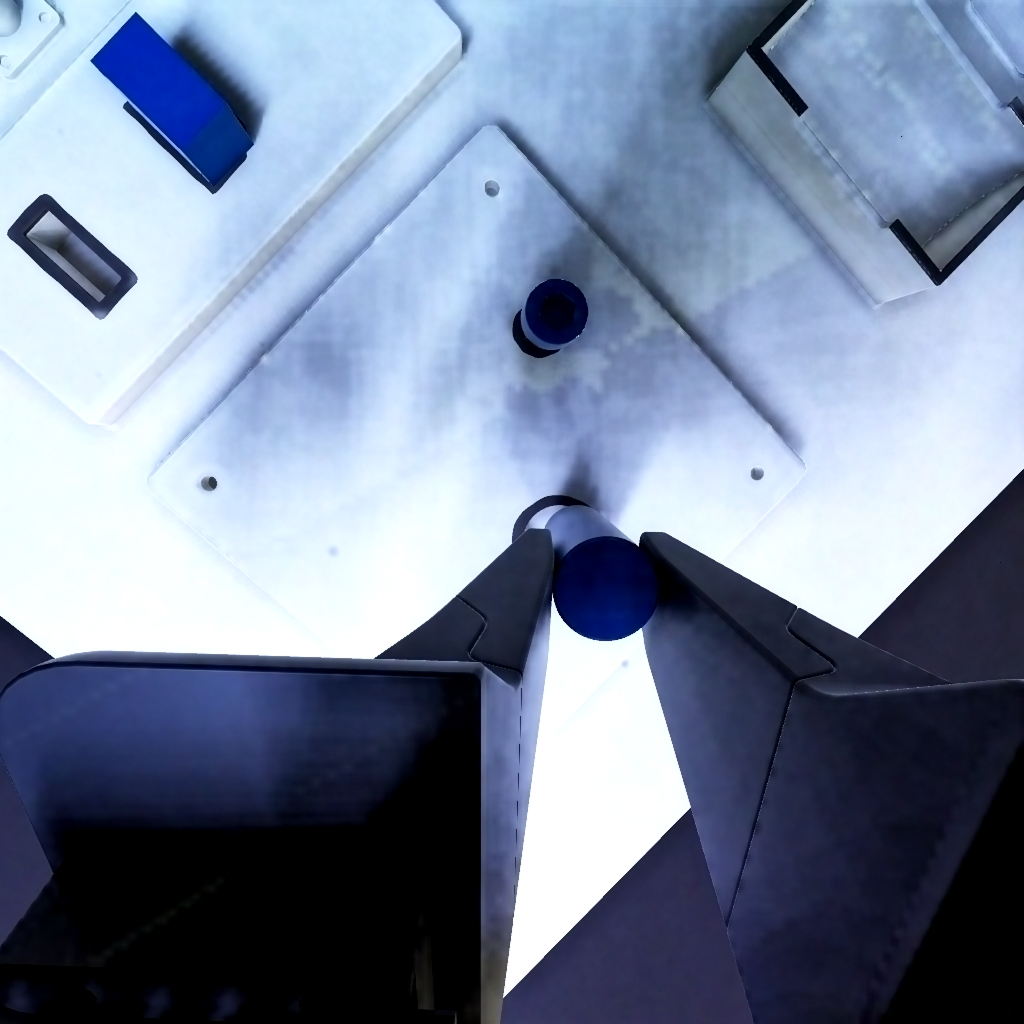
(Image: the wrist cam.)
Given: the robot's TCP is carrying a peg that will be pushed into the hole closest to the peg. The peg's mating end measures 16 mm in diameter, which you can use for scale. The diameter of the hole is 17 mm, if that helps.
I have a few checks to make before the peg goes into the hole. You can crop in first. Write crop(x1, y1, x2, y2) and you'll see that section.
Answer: crop(500, 440, 720, 660)
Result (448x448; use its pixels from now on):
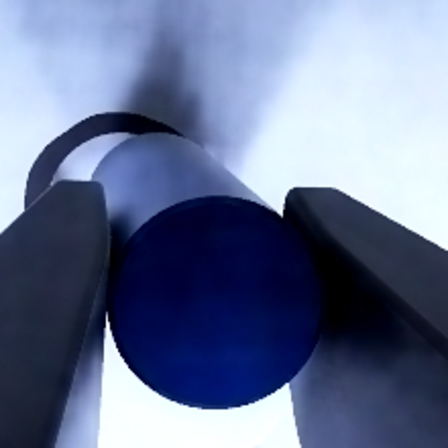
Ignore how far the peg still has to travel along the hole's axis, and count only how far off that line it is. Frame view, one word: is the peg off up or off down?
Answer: up
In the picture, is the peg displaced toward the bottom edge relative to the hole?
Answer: No
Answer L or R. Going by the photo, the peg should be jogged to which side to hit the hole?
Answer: L
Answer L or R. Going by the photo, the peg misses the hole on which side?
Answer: R
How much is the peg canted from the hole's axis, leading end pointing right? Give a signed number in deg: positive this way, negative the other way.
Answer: +7
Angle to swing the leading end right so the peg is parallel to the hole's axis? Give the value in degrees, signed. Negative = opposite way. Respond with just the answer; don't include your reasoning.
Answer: -7
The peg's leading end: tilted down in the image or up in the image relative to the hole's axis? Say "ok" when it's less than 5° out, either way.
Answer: ok
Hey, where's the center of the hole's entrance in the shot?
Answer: [119, 205]
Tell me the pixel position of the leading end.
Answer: [156, 202]
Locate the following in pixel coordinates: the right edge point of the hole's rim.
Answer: [192, 204]
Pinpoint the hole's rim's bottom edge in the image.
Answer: [119, 278]
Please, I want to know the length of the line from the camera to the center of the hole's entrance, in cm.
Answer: 14.5 cm
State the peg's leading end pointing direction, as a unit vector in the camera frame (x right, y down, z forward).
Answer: [0.02, -0.10, 0.99]
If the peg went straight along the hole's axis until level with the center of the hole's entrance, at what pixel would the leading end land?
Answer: [147, 195]
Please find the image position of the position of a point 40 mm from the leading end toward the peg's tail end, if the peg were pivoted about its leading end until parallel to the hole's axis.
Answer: [259, 283]
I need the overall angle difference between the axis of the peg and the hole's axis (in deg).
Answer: 7°
